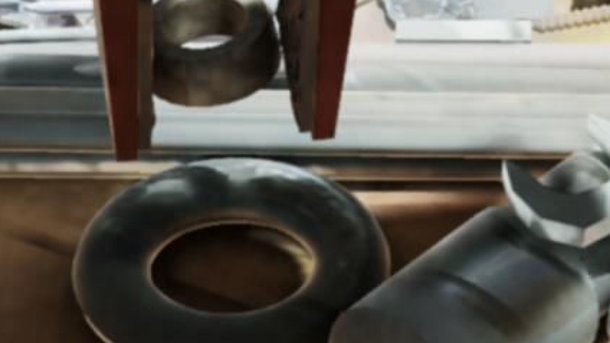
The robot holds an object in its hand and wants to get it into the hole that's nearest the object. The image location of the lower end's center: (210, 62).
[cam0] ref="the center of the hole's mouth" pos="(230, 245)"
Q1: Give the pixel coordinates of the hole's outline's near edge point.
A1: (234, 312)
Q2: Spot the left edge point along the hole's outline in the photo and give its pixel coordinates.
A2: (128, 251)
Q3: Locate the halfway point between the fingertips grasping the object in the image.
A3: (215, 88)
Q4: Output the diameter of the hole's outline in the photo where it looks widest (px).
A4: 203 px
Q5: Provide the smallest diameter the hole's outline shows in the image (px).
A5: 131 px
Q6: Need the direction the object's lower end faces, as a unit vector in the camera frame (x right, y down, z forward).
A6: [0.09, 0.78, 0.62]
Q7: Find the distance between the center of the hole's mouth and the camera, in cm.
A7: 72.7 cm
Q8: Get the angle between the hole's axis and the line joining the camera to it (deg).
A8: 49.6 degrees
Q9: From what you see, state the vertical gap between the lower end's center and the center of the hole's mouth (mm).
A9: 32.6 mm
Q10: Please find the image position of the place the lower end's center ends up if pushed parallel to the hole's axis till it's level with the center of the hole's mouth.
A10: (219, 218)
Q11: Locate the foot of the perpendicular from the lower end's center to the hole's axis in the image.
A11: (222, 88)
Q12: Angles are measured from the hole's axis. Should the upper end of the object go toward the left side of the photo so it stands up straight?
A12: No
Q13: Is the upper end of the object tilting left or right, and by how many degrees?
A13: Left, 4.8 degrees
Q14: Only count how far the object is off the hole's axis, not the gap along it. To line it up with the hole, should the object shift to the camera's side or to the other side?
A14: the camera's side
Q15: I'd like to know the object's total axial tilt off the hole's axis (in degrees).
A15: 4.9 degrees
